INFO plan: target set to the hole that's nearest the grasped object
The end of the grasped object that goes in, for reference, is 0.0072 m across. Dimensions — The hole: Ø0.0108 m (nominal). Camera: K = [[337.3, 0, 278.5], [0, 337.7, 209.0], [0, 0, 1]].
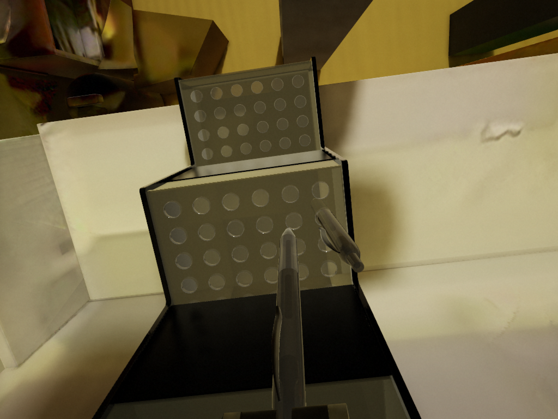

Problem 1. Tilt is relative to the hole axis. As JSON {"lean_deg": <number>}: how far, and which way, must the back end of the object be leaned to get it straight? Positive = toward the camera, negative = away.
{"lean_deg": 6}
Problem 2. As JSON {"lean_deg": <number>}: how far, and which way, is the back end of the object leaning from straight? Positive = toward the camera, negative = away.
{"lean_deg": -6}
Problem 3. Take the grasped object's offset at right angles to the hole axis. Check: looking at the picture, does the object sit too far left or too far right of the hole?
Too far left
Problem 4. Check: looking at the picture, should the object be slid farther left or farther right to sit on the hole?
Farther right
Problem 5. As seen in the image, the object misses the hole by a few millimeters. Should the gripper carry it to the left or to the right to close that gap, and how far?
To the right, 4.0 mm
